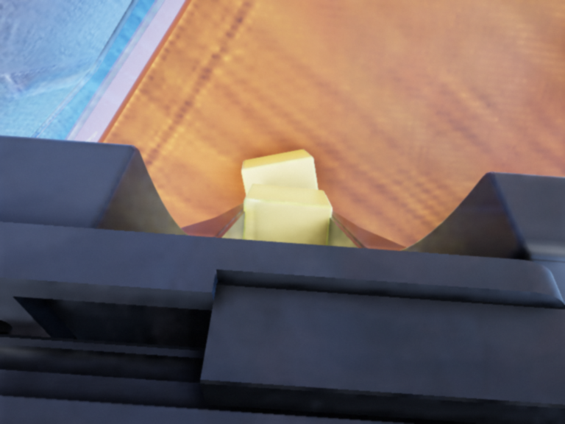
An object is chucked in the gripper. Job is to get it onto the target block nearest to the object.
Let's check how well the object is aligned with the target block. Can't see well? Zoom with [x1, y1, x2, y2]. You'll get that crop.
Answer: [180, 130, 390, 340]
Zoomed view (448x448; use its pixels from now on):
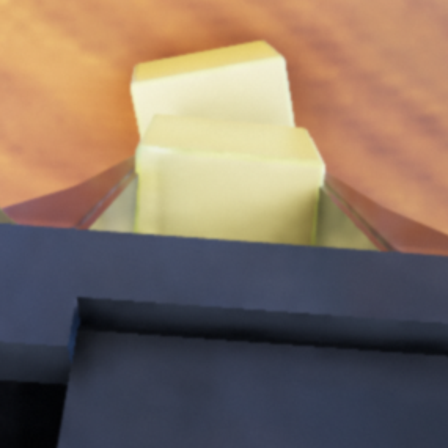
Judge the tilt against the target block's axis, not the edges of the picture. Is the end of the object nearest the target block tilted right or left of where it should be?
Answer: right
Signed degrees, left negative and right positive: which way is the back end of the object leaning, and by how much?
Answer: -4°
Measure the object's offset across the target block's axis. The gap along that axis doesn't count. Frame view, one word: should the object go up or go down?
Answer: up
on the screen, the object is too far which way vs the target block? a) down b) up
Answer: a
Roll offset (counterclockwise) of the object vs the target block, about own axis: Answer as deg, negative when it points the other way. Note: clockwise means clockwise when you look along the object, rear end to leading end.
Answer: -15
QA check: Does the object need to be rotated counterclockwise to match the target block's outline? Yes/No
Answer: Yes
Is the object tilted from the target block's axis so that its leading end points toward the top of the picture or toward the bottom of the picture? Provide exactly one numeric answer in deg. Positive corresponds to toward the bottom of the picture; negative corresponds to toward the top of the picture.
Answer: +1
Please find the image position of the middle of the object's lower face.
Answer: (223, 200)
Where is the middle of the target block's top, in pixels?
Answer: (220, 143)
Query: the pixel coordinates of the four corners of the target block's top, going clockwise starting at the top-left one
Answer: (128, 83), (284, 53), (307, 200), (158, 228)
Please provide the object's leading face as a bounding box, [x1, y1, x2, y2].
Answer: [141, 112, 308, 284]
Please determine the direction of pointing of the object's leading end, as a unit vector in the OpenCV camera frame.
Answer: [0.00, -0.23, 0.97]
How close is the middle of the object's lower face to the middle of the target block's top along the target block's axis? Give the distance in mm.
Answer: Hard to tell from nearly end-on: roughly 0 to 10 mm. A side view would settle it.
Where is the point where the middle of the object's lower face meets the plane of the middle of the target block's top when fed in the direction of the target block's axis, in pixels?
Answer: (220, 191)
